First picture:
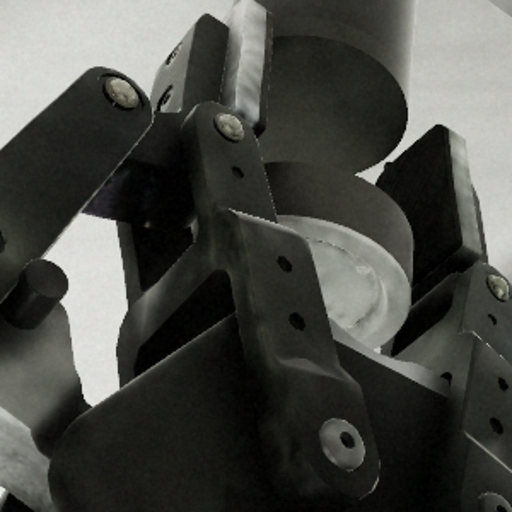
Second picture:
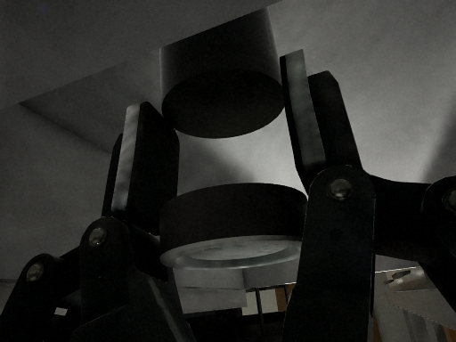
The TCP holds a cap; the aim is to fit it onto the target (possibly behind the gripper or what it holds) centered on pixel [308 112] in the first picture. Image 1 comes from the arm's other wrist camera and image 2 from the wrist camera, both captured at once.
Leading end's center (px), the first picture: (300, 241)
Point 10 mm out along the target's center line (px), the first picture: (302, 148)
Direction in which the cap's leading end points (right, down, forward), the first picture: [0.09, -0.75, 0.66]
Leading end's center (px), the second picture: (233, 210)
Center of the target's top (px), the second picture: (224, 109)
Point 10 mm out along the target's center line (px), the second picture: (227, 136)
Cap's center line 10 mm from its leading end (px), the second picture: (237, 246)
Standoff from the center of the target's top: 35.1 mm
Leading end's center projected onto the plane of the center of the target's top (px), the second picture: (221, 104)
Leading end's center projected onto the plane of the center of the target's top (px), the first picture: (319, 104)

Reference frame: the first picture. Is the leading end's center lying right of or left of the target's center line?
Right

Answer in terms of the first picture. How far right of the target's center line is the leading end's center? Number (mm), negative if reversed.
2.1

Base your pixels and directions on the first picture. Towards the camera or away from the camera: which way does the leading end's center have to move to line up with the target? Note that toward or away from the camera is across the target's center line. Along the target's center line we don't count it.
Away

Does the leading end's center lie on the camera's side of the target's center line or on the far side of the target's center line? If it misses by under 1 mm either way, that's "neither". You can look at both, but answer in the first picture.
Camera's side

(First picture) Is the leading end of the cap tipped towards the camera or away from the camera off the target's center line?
Away

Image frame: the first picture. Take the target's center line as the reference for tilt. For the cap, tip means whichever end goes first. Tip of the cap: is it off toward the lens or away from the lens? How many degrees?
Away from the lens, 2°

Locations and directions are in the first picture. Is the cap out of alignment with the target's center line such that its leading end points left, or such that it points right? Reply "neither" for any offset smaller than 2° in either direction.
neither

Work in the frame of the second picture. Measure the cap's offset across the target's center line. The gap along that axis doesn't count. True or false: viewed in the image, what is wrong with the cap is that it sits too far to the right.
False

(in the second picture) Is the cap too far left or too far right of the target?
left
